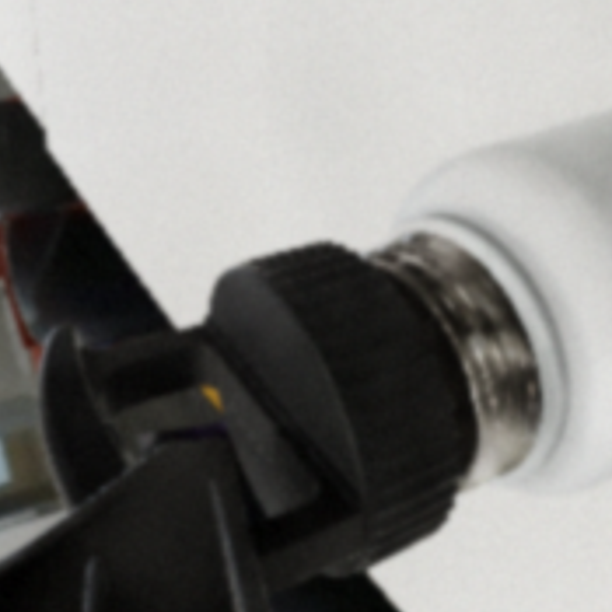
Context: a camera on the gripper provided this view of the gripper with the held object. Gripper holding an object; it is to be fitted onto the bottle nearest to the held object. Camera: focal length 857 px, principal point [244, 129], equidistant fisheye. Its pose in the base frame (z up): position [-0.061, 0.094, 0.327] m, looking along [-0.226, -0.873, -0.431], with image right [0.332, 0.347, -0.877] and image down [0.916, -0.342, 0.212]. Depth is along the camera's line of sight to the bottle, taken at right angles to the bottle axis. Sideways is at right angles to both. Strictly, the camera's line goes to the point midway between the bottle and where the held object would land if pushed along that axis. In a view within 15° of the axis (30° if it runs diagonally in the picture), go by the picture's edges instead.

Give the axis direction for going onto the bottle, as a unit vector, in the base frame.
[0.00, 0.00, -1.00]

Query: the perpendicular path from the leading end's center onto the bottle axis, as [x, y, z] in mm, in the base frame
[1.0, -4.6, 0.0]

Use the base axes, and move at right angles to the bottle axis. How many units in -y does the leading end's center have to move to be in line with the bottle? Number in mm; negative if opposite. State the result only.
+4.6

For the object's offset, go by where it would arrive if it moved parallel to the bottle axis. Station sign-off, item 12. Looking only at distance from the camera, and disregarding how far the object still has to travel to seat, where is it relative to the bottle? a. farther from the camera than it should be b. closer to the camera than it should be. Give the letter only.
b

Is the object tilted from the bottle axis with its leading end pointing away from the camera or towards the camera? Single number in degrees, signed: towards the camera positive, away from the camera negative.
+2

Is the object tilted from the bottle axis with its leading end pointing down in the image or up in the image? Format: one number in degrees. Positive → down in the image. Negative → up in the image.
+2

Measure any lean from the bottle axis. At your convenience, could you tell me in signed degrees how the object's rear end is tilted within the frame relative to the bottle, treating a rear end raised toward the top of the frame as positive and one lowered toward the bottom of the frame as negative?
+2°

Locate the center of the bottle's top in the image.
[393, 381]

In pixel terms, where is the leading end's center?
[363, 393]

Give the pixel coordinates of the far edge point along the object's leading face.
[308, 416]

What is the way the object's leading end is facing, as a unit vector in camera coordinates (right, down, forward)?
[0.90, -0.20, 0.39]

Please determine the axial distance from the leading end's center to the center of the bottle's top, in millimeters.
10.7 mm

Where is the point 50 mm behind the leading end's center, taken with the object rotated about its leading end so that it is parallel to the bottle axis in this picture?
[147, 478]

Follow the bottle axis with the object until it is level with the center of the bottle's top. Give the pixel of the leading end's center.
[403, 375]
